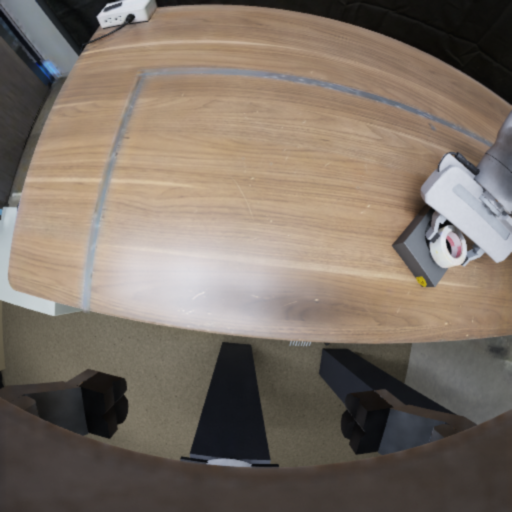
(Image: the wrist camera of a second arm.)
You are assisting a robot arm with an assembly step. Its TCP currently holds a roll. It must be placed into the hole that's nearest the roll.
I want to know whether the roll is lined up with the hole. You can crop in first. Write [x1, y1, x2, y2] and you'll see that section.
[380, 190, 500, 310]
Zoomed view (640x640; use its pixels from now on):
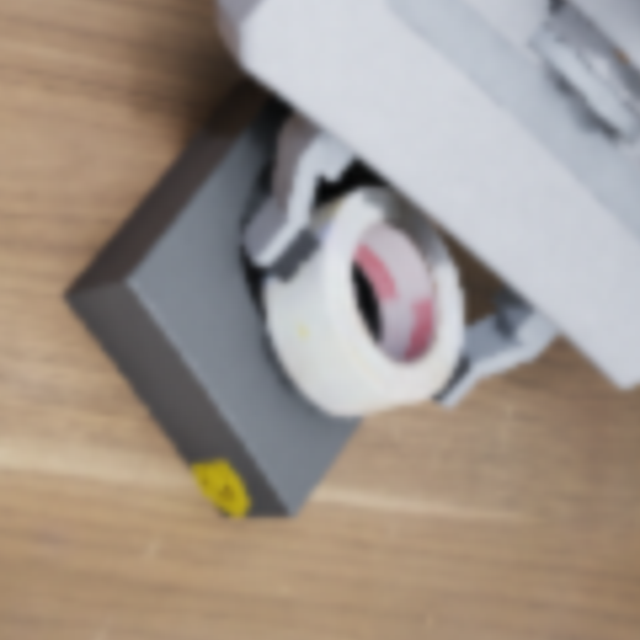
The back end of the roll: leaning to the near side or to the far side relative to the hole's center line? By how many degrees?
3 degrees to the far side
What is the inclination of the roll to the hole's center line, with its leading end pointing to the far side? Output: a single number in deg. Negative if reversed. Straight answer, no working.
-3
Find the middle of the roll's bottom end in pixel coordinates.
(336,315)
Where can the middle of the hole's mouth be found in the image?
(318,256)
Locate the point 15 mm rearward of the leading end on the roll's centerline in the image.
(368,304)
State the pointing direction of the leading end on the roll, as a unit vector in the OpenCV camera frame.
[-0.09, 0.20, 0.98]
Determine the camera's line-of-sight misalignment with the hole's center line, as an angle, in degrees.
44
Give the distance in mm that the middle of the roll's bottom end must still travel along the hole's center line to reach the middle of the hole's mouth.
Can't tell exactly from this far: roughly 0 to 33 mm. A closer look would settle it.
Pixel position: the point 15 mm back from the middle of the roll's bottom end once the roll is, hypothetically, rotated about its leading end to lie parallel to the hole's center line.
(367,309)
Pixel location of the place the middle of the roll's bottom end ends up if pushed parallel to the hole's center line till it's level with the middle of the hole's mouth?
(328,316)
